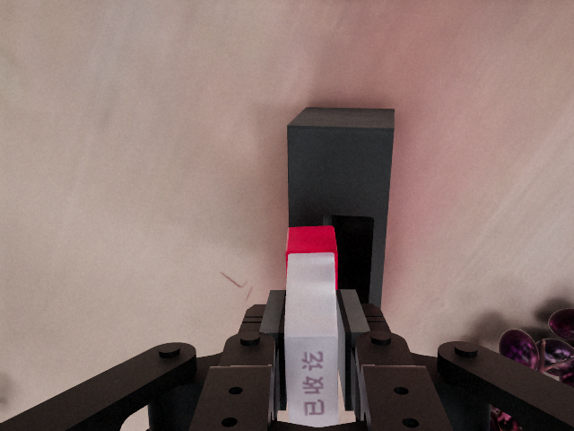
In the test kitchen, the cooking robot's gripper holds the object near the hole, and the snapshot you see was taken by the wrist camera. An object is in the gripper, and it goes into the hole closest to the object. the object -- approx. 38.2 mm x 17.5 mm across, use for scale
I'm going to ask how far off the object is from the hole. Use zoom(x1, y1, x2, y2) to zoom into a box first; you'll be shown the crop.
zoom(150, 161, 420, 431)
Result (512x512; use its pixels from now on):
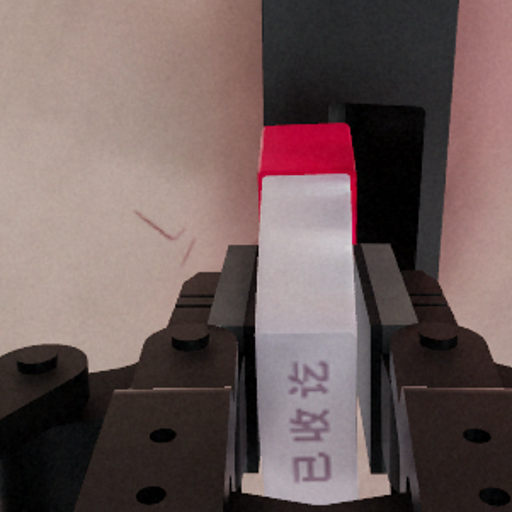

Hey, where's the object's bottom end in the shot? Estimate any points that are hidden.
(307, 208)

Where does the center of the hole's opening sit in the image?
(373, 191)

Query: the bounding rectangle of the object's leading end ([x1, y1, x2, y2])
[261, 122, 350, 287]

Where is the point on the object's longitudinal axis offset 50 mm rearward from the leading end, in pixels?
(309, 365)

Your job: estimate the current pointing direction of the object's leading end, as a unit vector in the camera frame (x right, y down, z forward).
[0.04, -0.37, 0.93]

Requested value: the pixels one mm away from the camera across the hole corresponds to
4.2

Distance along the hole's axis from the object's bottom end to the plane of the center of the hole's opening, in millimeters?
8.8 mm

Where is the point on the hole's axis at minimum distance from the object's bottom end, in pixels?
(369, 211)

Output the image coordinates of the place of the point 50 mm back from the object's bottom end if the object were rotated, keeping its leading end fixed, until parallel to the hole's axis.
(254, 366)

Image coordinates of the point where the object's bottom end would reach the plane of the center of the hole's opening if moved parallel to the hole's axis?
(314, 188)

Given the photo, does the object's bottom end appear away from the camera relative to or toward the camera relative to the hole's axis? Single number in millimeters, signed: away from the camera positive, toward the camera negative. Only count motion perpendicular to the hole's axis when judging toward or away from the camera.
3.1

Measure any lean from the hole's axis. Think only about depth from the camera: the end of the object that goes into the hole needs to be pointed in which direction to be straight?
Toward the camera

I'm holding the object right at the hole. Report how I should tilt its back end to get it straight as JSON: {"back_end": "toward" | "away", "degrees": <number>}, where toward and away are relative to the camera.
{"back_end": "away", "degrees": 3}

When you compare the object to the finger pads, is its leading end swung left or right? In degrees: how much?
0 degrees

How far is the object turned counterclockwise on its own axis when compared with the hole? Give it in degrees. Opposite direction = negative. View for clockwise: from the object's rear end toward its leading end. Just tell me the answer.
2

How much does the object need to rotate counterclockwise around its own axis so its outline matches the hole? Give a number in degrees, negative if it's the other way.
-2

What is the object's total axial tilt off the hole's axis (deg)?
10 degrees
